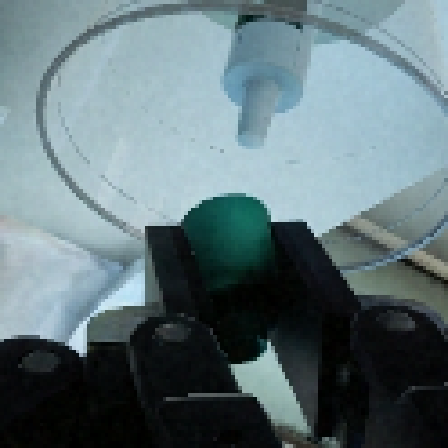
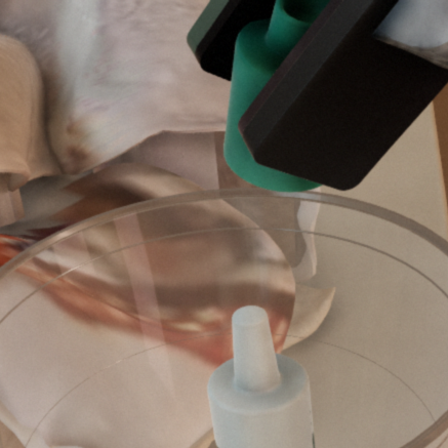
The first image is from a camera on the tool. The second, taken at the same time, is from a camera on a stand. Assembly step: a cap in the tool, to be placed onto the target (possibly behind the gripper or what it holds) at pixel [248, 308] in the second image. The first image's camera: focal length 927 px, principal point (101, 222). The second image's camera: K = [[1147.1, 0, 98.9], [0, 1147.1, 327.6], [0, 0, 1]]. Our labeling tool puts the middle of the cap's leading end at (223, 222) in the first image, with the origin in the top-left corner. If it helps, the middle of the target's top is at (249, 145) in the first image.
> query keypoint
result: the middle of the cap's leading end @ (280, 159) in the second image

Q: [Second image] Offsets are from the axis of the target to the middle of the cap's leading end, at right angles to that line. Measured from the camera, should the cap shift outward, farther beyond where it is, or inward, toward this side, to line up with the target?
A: Inward

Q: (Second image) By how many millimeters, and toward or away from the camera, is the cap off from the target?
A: 4.7 mm away from the camera.

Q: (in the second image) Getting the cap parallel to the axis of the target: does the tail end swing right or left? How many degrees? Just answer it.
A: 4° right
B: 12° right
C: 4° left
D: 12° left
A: D

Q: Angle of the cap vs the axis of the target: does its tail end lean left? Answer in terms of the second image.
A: No

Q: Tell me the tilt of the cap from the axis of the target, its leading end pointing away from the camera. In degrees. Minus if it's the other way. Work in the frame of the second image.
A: 12

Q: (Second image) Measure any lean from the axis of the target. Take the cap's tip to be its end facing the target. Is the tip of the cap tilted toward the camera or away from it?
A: away

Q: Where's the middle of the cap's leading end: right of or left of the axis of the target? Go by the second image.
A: Right
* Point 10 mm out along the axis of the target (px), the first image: (240, 184)
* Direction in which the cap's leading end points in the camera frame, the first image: [-0.01, -0.78, 0.62]
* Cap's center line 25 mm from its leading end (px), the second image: (308, 22)
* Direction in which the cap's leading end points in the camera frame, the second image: [-0.05, 0.68, 0.73]
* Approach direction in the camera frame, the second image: [0.16, 0.81, 0.56]
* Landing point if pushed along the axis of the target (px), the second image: (291, 289)
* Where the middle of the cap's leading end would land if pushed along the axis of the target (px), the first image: (246, 118)
